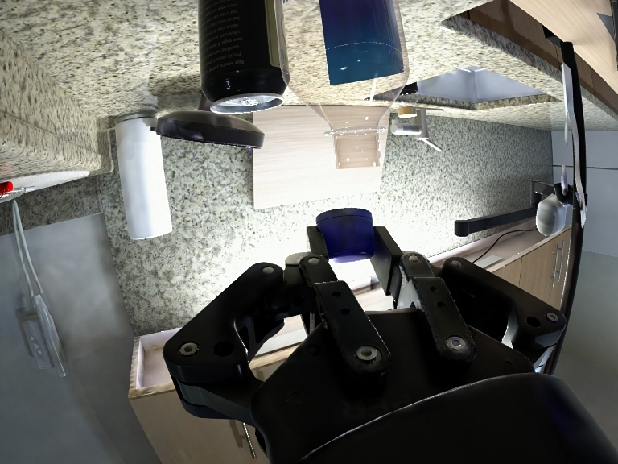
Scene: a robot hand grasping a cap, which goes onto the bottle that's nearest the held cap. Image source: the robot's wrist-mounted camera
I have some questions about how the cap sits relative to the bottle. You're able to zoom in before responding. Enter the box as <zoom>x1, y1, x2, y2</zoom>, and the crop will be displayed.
<zoom>250, 150, 400, 300</zoom>
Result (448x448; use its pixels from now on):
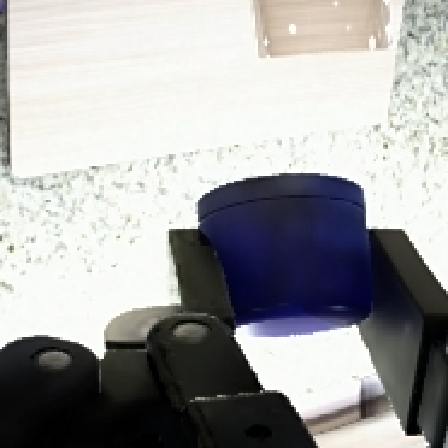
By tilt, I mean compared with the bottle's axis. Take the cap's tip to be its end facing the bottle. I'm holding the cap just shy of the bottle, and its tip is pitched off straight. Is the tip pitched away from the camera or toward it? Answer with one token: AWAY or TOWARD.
AWAY
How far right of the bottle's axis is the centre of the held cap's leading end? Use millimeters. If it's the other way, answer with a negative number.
-10.0
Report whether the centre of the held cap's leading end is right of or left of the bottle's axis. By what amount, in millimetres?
10.0 mm left
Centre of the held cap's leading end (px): (280, 199)
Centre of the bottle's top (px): (324, 52)
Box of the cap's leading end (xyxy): [195, 172, 363, 222]
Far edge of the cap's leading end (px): (284, 221)
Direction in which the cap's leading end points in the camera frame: [-0.05, -0.97, 0.25]
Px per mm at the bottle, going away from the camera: 0.2
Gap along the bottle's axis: 25.6 mm
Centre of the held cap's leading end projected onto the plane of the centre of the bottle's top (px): (267, 57)
